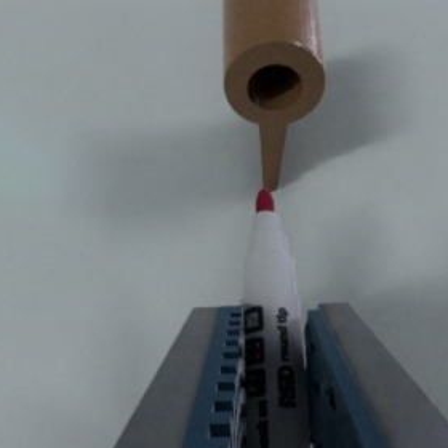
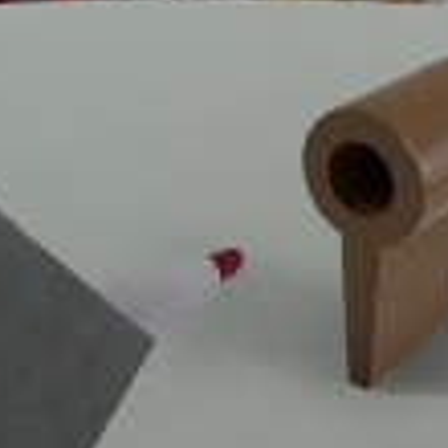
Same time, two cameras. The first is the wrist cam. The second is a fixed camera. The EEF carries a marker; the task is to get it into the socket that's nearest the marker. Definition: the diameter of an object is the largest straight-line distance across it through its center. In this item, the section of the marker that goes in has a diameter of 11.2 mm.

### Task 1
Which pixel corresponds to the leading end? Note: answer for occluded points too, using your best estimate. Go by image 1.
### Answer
(264, 189)
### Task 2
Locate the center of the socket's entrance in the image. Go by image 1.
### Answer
(274, 89)
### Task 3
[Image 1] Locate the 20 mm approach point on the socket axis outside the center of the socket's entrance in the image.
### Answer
(278, 163)
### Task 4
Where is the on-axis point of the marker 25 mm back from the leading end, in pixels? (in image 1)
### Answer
(269, 293)
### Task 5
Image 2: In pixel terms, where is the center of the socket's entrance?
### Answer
(360, 180)
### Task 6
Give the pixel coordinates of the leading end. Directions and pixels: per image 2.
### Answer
(241, 254)
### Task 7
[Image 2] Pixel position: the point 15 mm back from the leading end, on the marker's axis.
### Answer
(166, 297)
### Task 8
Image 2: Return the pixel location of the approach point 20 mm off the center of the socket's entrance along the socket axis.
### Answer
(278, 230)
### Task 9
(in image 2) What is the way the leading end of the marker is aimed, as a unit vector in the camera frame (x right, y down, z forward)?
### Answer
[0.52, -0.43, 0.73]
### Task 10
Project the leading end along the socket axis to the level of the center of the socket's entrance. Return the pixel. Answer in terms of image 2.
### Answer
(342, 191)
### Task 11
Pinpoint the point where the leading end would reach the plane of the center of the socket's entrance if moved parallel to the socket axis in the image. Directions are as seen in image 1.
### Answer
(260, 99)
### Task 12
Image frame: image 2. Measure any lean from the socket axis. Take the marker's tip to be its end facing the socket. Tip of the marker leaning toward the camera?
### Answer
No
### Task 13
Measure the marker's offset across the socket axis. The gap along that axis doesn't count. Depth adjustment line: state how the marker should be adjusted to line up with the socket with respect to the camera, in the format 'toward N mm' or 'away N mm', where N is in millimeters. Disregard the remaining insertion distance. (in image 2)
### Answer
toward 4.6 mm
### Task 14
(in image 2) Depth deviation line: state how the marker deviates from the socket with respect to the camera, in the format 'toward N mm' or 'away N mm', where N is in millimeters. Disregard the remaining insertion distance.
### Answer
away 4.6 mm
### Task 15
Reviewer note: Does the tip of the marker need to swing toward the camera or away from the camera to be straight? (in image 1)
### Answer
The tip needs to swing 3° toward the camera.
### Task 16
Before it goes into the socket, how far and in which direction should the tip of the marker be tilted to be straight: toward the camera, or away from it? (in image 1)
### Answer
3° toward the camera
